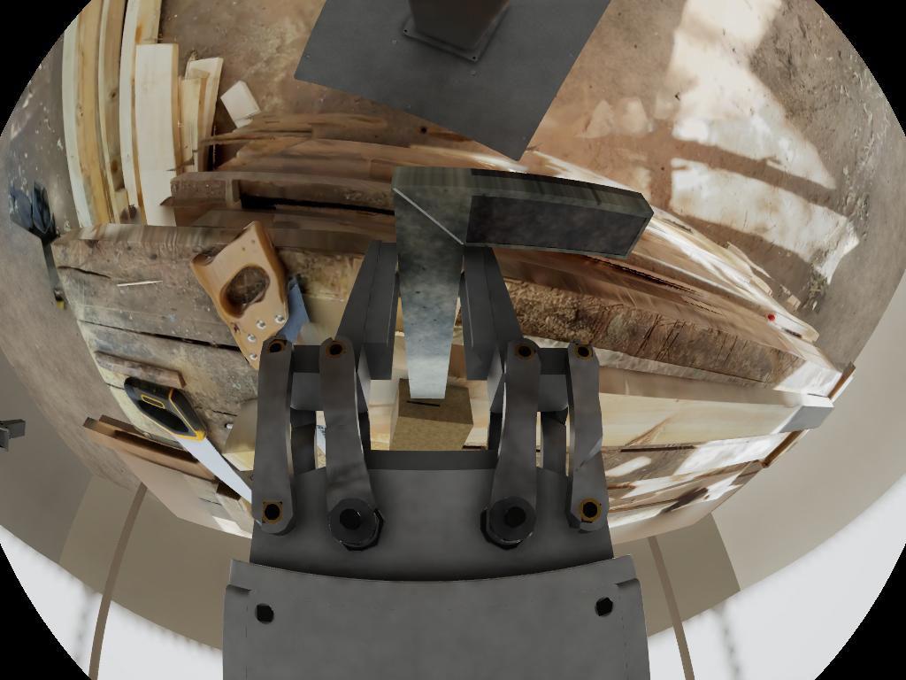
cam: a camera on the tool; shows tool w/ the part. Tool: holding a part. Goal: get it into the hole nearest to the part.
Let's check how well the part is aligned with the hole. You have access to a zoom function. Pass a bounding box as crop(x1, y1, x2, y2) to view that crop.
crop(360, 310, 500, 450)
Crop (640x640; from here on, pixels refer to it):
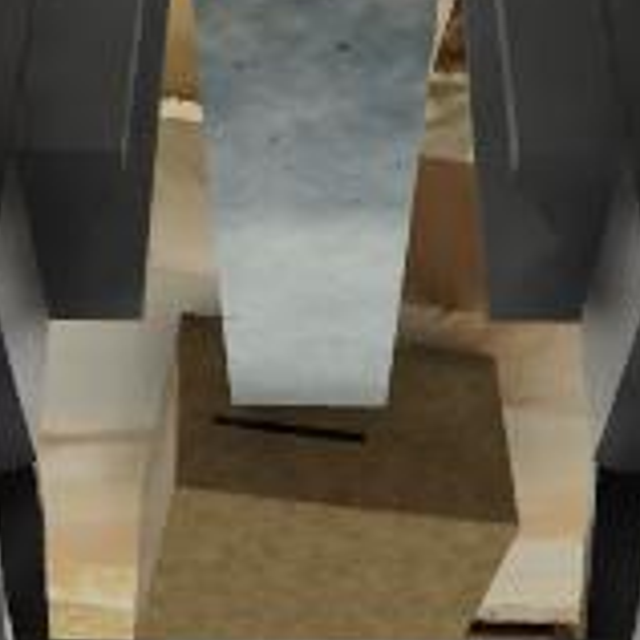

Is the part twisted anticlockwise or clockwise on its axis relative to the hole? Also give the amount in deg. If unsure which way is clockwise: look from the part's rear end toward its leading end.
anticlockwise, 1°

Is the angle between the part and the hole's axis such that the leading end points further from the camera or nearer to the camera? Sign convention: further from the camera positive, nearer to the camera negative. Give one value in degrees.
23

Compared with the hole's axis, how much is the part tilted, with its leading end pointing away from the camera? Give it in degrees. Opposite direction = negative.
23

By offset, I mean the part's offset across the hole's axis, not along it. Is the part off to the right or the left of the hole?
It's off to the right.

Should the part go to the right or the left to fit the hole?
It should go to the left.
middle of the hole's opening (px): (289, 429)
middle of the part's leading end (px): (309, 401)
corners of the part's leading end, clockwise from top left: (232, 396), (385, 398), (385, 405), (232, 404)
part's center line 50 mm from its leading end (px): (310, 281)
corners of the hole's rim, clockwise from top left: (212, 414), (364, 433), (364, 443), (212, 424)
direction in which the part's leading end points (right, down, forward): [-0.07, 0.51, 0.86]
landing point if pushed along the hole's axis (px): (299, 431)
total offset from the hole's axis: 2 mm
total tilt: 24°
